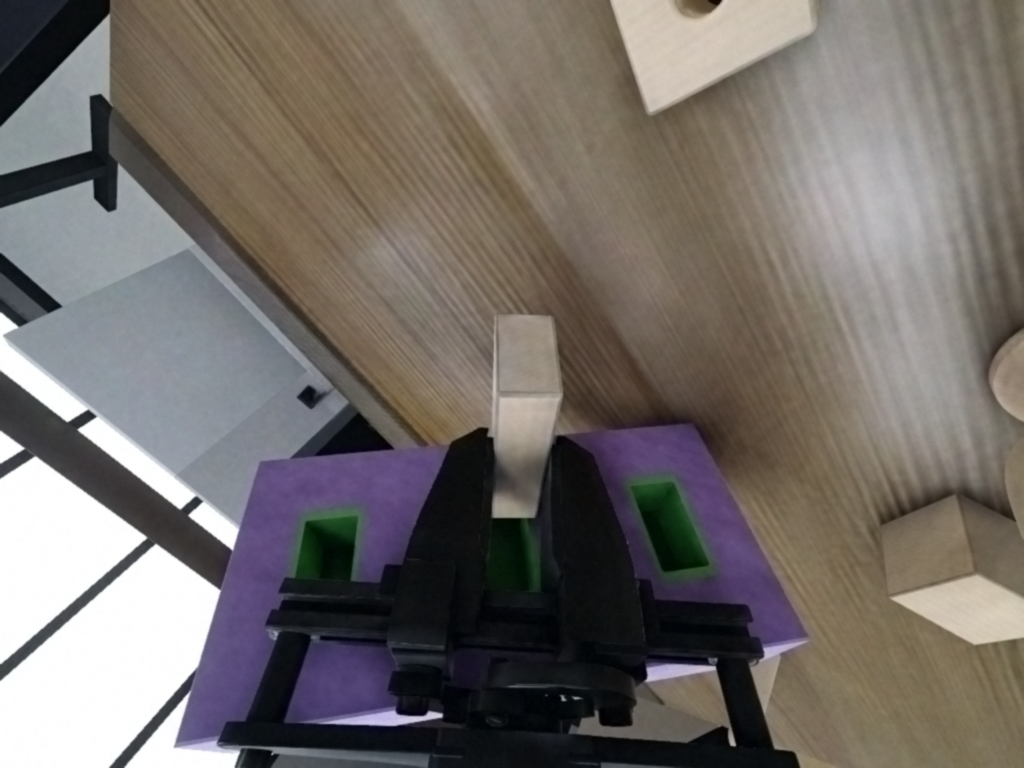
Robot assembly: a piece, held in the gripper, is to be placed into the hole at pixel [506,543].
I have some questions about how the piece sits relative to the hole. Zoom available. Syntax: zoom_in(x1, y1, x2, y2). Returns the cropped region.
zoom_in(330, 310, 670, 650)
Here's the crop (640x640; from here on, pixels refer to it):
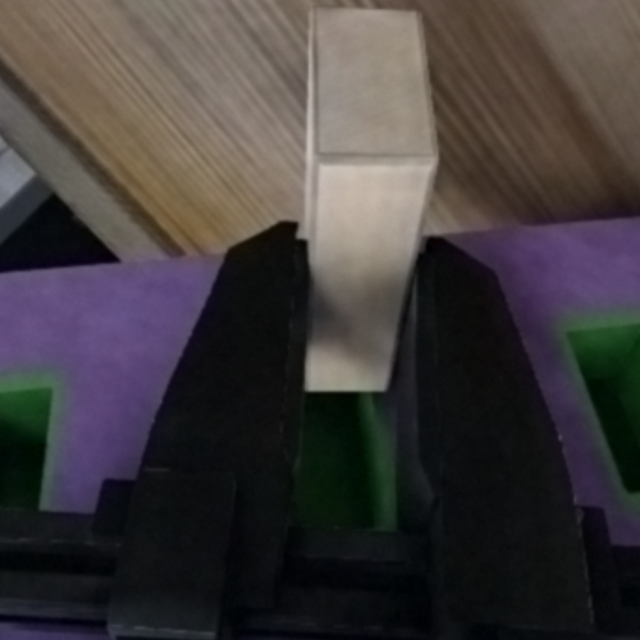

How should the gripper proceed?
Twist the piece 7 deg counterclockwise, as seen from its tail end. Move the piece 21.0 mm toward the camera. Then push it straight in.

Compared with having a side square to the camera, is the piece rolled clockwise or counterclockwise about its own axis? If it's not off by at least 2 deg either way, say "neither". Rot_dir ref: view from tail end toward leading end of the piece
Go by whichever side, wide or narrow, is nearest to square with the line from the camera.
counterclockwise

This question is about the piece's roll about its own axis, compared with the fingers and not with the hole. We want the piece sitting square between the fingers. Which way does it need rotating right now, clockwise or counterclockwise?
It needs rotating clockwise, by 4°.
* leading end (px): (344, 319)
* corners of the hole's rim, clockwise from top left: (275, 362), (364, 353), (395, 525), (292, 539)
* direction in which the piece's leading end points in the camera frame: [-0.06, 0.68, 0.73]
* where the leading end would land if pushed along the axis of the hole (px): (343, 329)
